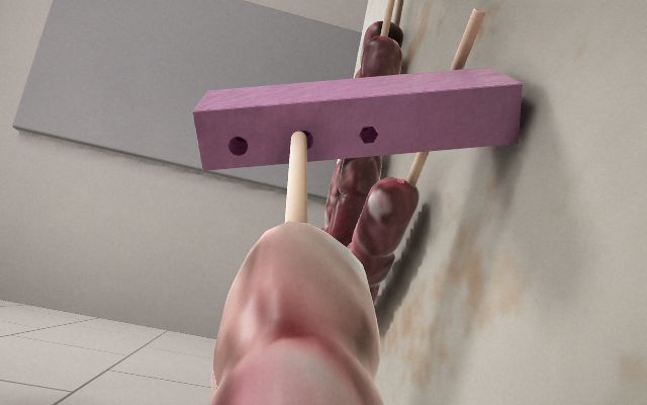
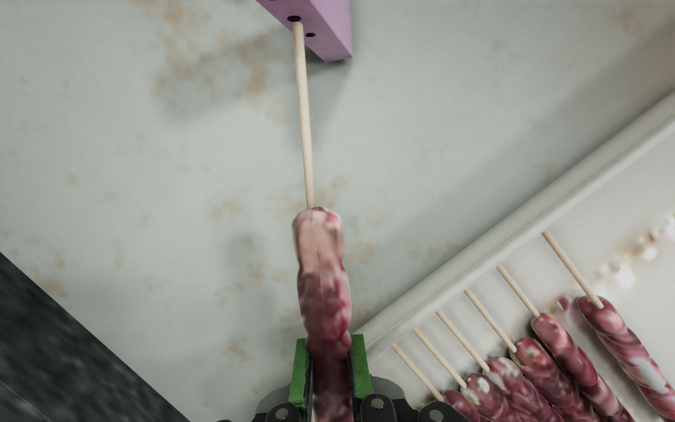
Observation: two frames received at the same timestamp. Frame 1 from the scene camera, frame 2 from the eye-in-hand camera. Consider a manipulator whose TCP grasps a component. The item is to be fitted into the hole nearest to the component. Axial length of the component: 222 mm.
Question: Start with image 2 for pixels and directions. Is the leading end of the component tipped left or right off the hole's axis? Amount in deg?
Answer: 0°
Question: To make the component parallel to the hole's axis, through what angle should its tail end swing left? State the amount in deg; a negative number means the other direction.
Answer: 0
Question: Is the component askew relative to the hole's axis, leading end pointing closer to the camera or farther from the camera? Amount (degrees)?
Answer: farther, 1°
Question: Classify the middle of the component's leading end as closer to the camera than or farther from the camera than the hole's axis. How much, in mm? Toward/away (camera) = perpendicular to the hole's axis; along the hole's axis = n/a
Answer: closer, 1.5 mm
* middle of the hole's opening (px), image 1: (303, 140)
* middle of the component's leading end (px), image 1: (299, 138)
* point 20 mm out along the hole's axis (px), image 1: (304, 164)
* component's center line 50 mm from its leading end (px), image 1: (297, 212)
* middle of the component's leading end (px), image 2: (297, 23)
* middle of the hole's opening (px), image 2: (294, 18)
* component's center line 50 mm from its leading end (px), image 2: (309, 154)
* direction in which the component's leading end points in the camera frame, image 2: [-0.08, -0.98, -0.19]
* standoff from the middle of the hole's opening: 2.5 mm
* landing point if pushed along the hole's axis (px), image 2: (296, 16)
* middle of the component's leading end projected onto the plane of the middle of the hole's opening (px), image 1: (298, 135)
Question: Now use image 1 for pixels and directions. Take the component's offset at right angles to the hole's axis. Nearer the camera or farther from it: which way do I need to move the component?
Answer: Farther from it.
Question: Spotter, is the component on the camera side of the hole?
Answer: Yes
